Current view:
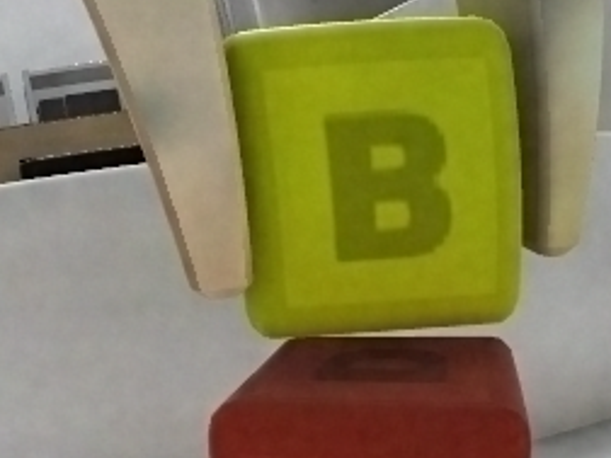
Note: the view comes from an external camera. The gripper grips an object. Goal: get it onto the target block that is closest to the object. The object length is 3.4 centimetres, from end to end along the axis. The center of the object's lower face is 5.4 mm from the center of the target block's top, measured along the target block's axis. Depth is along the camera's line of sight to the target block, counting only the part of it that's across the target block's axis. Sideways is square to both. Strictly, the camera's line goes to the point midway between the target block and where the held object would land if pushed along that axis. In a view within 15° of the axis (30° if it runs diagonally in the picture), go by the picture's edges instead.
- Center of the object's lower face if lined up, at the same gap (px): [380, 317]

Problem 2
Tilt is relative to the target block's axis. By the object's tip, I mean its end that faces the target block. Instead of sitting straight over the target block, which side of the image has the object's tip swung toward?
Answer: Left

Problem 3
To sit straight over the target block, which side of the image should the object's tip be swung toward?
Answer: Right

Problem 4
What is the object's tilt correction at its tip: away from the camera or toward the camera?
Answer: The tip needs 7° toward the camera.
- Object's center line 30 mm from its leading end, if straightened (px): [336, 69]
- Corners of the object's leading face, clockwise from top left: [243, 272], [439, 258], [520, 328], [254, 347]
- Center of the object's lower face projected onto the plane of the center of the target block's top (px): [367, 334]

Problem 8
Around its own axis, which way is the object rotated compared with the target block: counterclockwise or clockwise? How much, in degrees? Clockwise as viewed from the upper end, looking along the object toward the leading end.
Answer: Counterclockwise, 19°

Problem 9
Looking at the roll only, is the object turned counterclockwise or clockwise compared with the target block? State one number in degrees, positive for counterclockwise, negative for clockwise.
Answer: +19

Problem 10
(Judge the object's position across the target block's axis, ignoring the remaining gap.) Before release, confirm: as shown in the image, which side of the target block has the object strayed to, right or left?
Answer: Left

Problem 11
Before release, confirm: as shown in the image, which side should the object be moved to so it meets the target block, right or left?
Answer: Right
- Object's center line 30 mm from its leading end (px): [345, 65]
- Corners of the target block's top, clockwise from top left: [208, 405], [285, 333], [505, 331], [527, 415]
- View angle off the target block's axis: 75°
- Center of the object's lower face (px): [365, 295]

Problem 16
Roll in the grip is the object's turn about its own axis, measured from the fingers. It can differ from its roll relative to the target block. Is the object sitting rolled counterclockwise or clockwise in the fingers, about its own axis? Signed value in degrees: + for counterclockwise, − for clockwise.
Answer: -8

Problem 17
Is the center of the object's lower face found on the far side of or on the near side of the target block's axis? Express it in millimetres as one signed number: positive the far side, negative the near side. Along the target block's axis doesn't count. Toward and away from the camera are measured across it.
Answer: +15.2

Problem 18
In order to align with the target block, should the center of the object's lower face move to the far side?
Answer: No
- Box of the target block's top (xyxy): [208, 331, 527, 415]
